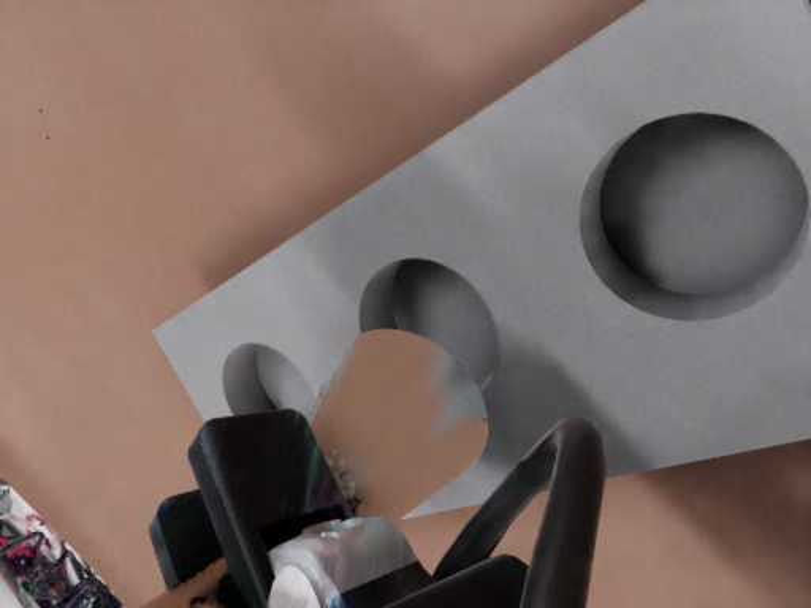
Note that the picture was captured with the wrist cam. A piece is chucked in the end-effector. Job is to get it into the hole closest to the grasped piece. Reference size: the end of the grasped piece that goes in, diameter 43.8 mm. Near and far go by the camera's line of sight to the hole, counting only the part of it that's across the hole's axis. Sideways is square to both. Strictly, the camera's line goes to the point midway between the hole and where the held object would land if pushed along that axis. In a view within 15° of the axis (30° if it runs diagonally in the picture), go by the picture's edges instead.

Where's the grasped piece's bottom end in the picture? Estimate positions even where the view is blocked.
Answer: (405, 407)
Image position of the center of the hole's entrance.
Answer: (424, 334)
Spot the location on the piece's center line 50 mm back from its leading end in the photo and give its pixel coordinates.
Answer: (291, 549)
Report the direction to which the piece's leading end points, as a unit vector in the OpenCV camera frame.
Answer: [0.42, -0.39, 0.82]
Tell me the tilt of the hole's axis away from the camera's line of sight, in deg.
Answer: 37 deg
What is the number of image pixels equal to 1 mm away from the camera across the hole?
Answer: 2.8
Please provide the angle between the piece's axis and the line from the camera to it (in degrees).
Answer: 42 deg
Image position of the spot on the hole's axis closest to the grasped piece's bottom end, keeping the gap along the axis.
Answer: (373, 375)
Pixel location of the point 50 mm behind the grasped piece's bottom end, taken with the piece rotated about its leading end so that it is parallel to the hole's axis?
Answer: (271, 532)
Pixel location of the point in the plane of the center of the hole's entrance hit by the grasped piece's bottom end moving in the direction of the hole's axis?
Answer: (453, 362)
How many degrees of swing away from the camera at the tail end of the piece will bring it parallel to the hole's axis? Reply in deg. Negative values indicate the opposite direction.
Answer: +1
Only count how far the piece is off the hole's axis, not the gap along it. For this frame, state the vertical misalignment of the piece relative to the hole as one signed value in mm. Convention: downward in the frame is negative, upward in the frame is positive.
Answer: -11.4 mm
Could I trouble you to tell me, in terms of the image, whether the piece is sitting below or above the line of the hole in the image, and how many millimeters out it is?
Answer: Below, 11.4 mm
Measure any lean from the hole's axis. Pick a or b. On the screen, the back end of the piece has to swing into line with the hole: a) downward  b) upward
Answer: b
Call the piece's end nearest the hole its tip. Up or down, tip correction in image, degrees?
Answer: Down 5°
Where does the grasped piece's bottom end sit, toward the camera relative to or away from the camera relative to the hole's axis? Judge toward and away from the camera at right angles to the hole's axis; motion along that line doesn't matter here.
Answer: Toward
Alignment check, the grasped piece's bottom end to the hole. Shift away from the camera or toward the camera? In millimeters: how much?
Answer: Away, 1.3 mm
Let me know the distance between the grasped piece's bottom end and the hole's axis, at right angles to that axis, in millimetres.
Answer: 11.4 mm
